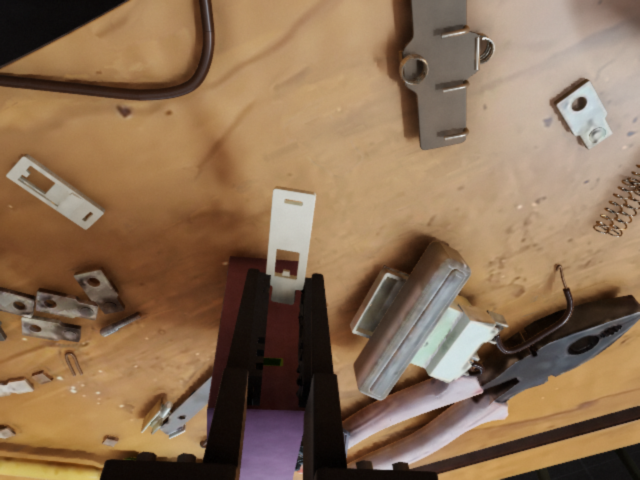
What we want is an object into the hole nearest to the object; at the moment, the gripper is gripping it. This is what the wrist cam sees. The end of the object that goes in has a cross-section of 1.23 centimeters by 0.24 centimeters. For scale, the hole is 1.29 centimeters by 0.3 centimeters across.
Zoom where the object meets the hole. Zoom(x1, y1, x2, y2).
zoom(130, 160, 390, 420)
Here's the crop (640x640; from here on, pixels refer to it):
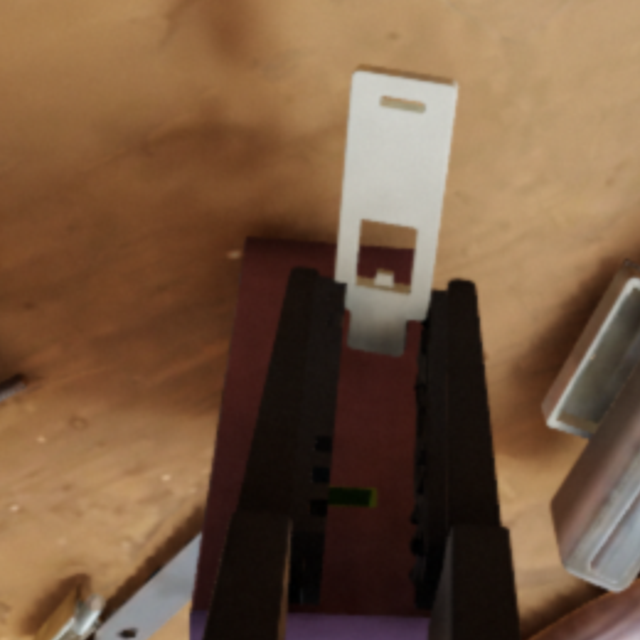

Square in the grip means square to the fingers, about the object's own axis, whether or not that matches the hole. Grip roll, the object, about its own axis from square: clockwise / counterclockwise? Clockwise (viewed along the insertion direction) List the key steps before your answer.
Across its leading end, its midline runs from (347, 342) to (404, 352)
Square in the fingers, that would run from (346, 345) to (405, 350)
So it's rolled about 9° clockwise
Final answer: clockwise

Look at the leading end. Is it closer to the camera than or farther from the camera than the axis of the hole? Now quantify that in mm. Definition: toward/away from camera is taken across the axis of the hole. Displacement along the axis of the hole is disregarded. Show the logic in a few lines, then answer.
Leading end at (376, 347), hole at (325, 495)
Gap along the axis ≈ 22.6 mm
Pushed straight in, it lands at (360, 460)
Its miss has a component of 38.7 px farther from the camera
Scale that way ≈ 5.65 px/mm
Offset = 38.7 / 5.65 = 6.8 mm
Final answer: farther, 6.8 mm

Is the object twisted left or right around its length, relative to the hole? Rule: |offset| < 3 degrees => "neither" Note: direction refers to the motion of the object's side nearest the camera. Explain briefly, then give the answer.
Across its leading end, its midline runs from (347, 342) to (404, 352)
Matched to the hole, that would run from (346, 346) to (405, 349)
So it's rolled about 11° left
Final answer: left

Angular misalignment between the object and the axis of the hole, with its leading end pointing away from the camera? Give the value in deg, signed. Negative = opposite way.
-8

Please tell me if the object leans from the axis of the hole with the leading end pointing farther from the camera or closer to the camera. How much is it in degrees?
closer, 8 degrees
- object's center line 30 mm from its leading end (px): (398, 145)
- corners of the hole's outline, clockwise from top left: (279, 484), (372, 489), (372, 506), (277, 502)
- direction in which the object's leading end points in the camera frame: [-0.13, 0.87, 0.47]
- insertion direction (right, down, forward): [-0.15, 0.79, 0.59]
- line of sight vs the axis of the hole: 39 degrees
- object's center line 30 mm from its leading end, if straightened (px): (401, 163)
